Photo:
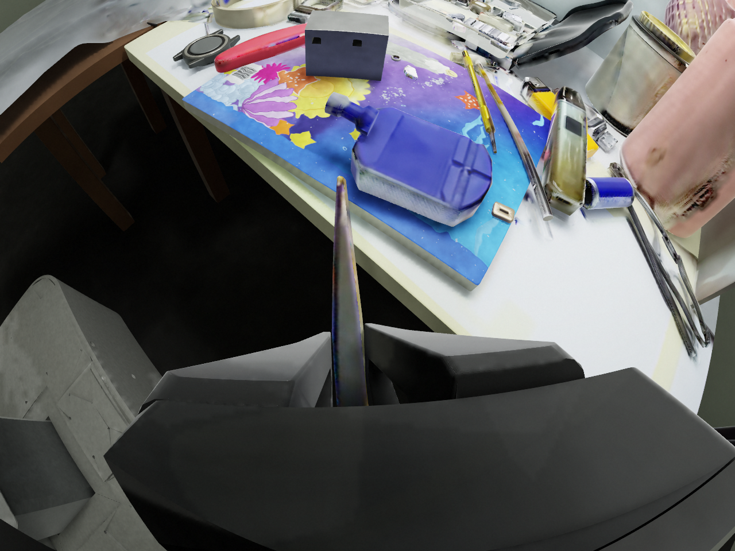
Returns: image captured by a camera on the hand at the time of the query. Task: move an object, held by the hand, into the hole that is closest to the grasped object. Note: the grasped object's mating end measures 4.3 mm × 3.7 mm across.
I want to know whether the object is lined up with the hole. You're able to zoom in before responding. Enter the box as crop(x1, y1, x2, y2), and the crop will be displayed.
crop(170, 0, 470, 300)
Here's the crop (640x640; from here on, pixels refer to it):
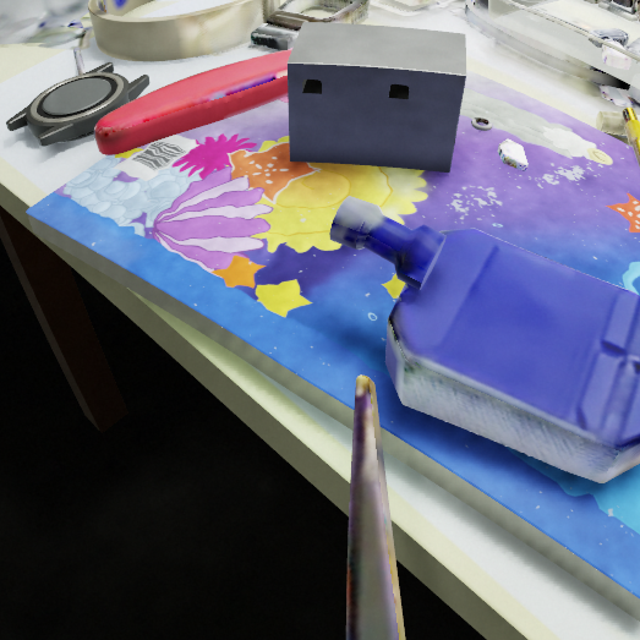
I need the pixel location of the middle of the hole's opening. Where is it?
(399, 91)
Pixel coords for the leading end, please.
(364, 376)
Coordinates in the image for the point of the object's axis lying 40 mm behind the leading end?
(376, 609)
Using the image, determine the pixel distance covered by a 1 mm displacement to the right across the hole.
3.6
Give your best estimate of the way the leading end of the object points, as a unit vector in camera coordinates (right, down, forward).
[-0.06, -0.99, 0.13]
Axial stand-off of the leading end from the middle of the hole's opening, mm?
111.1 mm
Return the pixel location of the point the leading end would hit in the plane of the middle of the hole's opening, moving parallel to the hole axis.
(399, 71)
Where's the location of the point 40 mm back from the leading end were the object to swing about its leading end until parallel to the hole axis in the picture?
(345, 594)
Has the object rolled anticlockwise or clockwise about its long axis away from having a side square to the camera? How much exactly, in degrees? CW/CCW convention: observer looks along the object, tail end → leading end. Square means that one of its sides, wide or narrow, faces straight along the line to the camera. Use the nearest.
Anticlockwise, 19°
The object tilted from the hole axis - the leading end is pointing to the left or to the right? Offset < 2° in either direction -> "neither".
Left
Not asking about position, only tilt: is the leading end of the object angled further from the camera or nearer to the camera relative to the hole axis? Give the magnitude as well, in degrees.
Nearer, 13°
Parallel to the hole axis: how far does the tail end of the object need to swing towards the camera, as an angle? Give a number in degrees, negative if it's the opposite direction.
+13
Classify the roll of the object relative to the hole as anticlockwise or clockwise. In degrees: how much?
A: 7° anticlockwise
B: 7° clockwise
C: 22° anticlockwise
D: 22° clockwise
C
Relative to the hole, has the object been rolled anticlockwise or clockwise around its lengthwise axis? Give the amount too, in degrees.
Anticlockwise, 22°
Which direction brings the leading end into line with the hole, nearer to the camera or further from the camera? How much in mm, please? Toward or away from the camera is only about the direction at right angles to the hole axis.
Further, 6.8 mm
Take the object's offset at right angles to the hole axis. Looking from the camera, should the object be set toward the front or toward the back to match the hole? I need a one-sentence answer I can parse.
It should be set toward the back.
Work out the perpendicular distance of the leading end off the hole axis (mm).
6.9 mm
